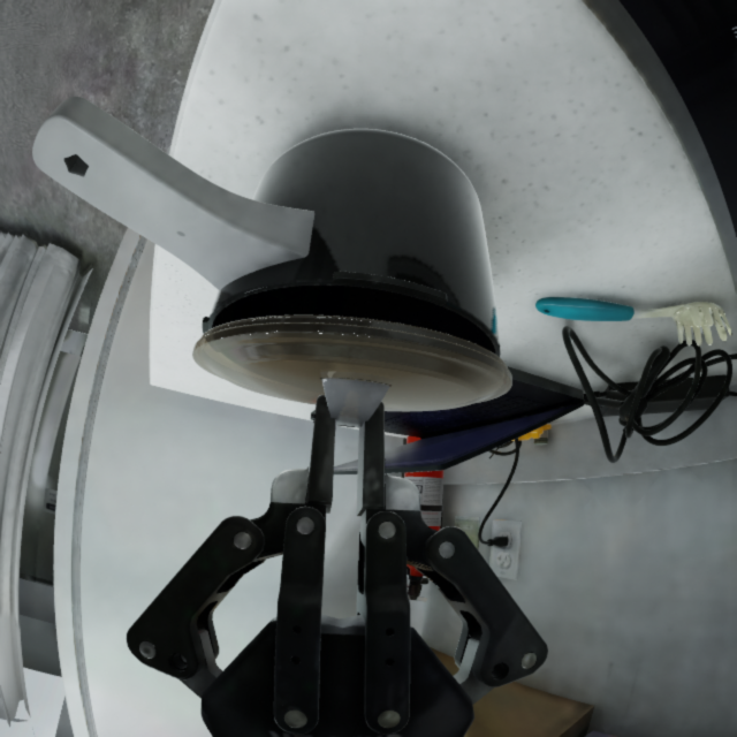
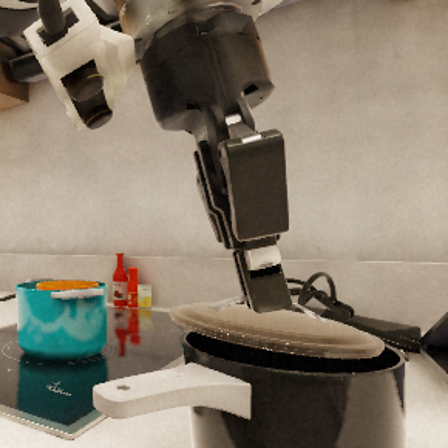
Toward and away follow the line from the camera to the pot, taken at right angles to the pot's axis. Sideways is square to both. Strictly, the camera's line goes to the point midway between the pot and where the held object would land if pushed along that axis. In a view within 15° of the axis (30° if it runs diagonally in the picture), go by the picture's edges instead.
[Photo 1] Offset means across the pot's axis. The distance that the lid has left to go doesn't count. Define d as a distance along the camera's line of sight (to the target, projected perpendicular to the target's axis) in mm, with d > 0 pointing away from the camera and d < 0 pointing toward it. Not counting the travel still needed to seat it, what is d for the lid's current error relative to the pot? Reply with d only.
-9

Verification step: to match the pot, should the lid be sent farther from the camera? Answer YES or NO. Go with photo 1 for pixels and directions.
YES

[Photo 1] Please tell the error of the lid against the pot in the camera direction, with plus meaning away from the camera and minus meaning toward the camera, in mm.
-9 mm

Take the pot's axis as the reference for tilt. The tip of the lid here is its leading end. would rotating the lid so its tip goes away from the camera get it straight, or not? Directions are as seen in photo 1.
yes
